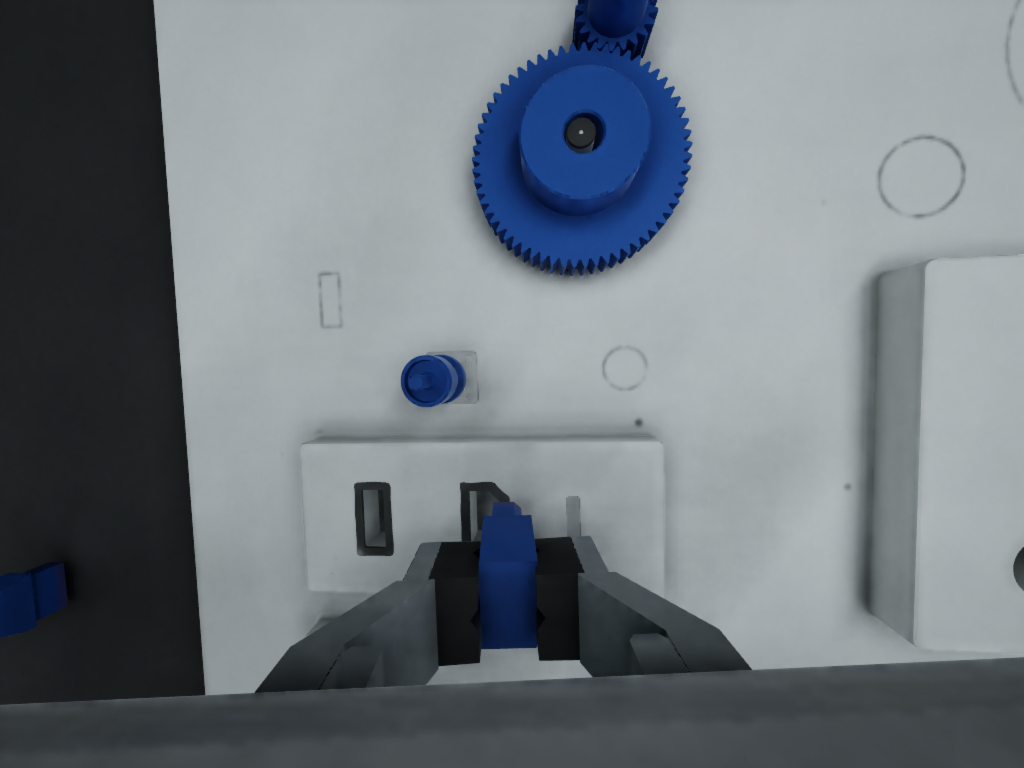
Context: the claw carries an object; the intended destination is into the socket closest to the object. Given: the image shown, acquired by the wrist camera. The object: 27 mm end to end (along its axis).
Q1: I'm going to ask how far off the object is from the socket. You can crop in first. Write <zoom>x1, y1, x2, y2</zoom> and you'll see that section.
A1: <zoom>420, 460, 610, 650</zoom>
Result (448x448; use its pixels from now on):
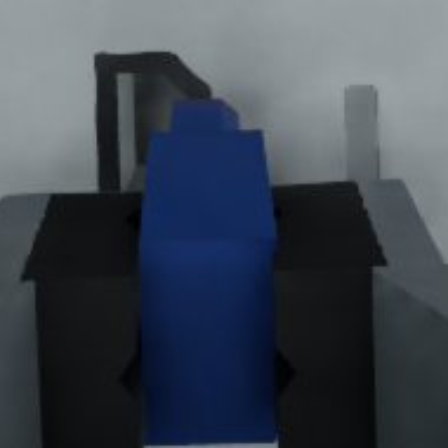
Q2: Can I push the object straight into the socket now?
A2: No. Swing the object's tail end 9 deg left and 6 deg towards the camera, pivoting on its leading end. Move the object 7 mm left and 4 mm away from the camera. Then guide it straight in.
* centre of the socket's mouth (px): [153, 140]
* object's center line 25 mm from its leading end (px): [208, 328]
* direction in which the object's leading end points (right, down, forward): [-0.02, -0.19, 0.98]
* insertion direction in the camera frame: [0.09, -0.05, 0.99]
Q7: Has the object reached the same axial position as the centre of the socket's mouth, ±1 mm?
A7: no
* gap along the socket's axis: 9 mm
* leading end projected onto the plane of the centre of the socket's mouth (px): [212, 129]
